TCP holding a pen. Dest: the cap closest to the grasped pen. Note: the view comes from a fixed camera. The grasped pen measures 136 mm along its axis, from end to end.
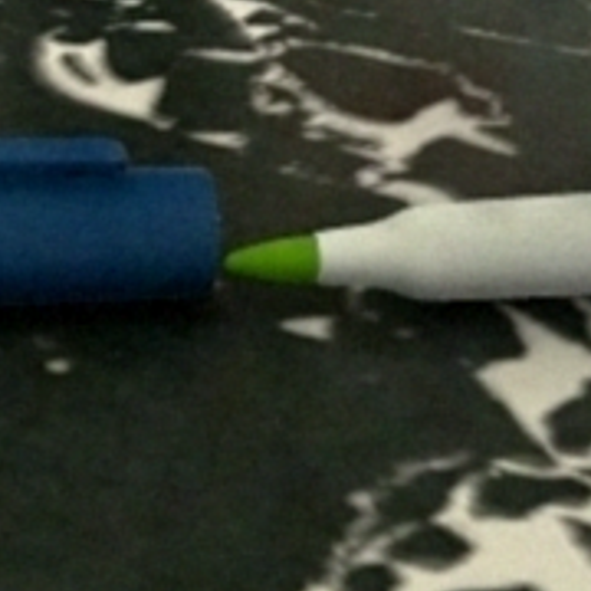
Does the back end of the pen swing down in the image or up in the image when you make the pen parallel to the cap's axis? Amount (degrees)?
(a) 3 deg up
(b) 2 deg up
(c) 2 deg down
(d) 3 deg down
c

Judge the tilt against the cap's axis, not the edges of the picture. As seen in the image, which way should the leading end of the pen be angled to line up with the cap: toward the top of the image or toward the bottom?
top

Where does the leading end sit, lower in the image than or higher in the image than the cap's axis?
Lower

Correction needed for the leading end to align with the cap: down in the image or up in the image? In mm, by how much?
Up, 3 mm
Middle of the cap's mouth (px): (204, 231)
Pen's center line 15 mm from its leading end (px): (399, 253)
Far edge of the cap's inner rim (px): (193, 232)
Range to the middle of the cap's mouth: 12.0 cm
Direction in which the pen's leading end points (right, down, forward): [-0.99, 0.05, -0.10]
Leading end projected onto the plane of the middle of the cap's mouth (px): (209, 264)
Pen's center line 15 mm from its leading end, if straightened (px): (399, 258)
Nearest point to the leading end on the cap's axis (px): (219, 230)
